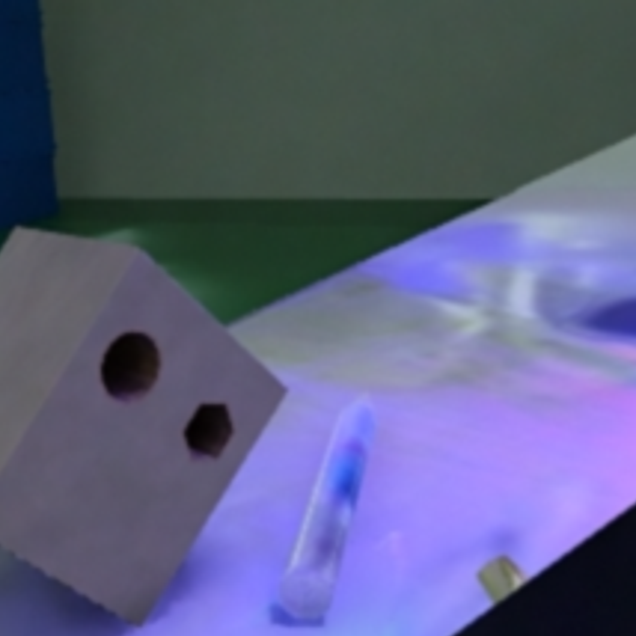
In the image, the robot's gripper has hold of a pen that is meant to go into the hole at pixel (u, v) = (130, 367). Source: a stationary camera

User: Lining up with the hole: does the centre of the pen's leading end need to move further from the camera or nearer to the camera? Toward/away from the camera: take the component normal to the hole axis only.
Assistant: Further

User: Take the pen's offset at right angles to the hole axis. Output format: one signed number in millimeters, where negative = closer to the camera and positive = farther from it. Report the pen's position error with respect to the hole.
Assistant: -2.0

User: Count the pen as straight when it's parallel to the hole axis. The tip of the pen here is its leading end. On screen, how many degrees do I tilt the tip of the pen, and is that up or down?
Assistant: 29°, down

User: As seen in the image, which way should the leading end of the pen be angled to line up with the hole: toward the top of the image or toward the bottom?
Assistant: bottom

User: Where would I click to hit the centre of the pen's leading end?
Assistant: (487, 561)

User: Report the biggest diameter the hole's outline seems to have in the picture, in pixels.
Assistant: 72 px

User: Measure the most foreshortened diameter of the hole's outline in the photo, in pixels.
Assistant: 57 px

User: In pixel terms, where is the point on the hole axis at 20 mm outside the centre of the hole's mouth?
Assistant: (221, 396)

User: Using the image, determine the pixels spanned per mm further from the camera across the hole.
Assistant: 5.8

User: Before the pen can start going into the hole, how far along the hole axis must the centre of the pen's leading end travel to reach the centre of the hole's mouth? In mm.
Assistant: 64.5 mm

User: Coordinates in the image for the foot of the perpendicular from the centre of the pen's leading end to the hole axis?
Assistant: (528, 496)

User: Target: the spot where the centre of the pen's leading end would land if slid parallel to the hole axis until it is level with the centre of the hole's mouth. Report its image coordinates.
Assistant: (103, 409)

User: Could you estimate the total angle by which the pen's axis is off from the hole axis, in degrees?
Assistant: 33°
